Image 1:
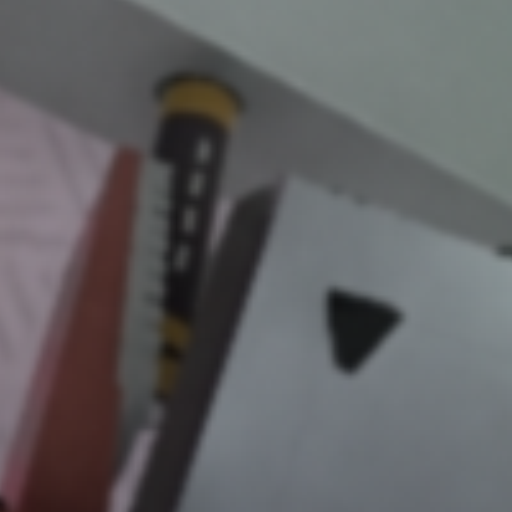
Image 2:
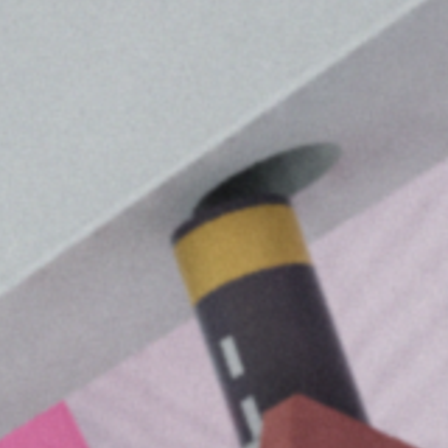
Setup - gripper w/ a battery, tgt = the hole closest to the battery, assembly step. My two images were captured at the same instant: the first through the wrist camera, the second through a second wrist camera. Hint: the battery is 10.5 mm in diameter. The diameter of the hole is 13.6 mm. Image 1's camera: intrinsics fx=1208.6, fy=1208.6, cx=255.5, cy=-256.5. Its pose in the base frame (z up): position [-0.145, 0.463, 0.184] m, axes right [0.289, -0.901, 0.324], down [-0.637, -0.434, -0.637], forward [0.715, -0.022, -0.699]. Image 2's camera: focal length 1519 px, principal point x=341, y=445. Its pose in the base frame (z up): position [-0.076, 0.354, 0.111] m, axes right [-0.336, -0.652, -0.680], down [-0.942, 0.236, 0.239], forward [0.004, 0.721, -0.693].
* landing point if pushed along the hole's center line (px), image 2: x=218, y=195
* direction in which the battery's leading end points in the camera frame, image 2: [-0.33, -0.93, 0.16]
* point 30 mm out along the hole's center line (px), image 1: x=153, y=305
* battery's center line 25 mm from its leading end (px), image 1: x=166, y=260
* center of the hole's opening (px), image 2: x=266, y=184
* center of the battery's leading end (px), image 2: x=229, y=219
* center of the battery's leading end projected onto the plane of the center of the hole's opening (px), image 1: x=205, y=82
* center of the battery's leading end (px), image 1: x=202, y=96
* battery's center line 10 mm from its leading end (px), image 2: x=269, y=333
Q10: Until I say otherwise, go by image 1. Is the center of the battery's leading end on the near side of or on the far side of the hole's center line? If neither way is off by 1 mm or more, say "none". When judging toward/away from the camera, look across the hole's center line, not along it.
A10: near side
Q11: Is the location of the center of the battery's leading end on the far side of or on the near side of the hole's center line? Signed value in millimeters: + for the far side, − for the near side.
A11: -5.0
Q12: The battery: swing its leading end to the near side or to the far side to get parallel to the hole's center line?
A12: near side
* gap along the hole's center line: 2.2 mm
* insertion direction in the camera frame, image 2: [-0.42, -0.90, 0.10]
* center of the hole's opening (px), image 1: x=198, y=98
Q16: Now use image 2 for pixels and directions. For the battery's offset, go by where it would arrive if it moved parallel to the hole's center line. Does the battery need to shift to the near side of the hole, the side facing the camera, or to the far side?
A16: far
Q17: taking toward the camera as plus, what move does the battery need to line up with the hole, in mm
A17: -3.1 mm
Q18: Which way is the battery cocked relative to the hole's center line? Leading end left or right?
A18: right
